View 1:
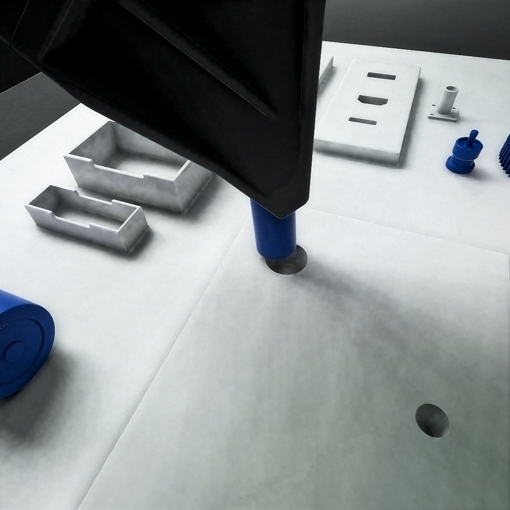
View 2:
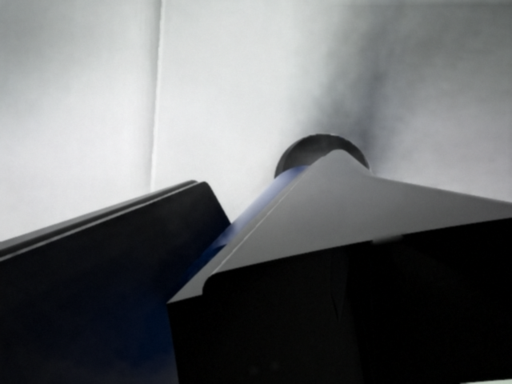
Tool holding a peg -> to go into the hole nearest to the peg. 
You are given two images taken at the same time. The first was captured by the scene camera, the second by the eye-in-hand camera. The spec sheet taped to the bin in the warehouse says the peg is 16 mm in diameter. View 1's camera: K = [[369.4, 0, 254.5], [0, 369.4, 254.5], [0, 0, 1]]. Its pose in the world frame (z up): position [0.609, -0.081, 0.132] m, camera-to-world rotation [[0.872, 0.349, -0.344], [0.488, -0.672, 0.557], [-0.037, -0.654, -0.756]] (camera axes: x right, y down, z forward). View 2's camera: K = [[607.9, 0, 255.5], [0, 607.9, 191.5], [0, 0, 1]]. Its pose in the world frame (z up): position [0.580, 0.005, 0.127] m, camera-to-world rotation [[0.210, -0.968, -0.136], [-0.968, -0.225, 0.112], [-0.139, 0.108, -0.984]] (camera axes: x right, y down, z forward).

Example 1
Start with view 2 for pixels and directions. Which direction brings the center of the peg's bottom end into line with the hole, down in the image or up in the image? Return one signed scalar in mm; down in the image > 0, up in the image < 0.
-5
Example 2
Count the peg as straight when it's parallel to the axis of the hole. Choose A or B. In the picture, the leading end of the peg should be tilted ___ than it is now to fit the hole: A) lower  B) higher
A
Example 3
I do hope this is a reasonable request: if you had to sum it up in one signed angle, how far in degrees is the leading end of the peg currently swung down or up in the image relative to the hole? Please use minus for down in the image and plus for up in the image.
+4.6°
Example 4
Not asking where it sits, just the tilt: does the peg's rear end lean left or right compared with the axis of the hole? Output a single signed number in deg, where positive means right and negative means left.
-3.0
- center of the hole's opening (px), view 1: (286, 257)
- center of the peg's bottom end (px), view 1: (276, 245)
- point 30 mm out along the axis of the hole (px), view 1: (288, 199)
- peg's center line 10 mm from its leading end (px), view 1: (274, 226)
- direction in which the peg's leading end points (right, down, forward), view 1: [0.10, 0.71, 0.70]
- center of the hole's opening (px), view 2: (322, 182)
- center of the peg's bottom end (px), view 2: (308, 211)
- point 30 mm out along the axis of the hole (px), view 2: (315, 204)
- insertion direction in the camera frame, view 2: [0.14, -0.11, 0.98]
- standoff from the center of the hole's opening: 3 mm
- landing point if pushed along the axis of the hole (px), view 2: (309, 208)
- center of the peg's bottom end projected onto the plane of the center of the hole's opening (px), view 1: (276, 251)
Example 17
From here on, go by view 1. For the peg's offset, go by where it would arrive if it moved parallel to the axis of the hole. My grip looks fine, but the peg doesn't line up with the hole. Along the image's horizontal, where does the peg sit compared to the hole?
To the left of it.
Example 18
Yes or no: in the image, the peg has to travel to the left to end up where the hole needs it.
No
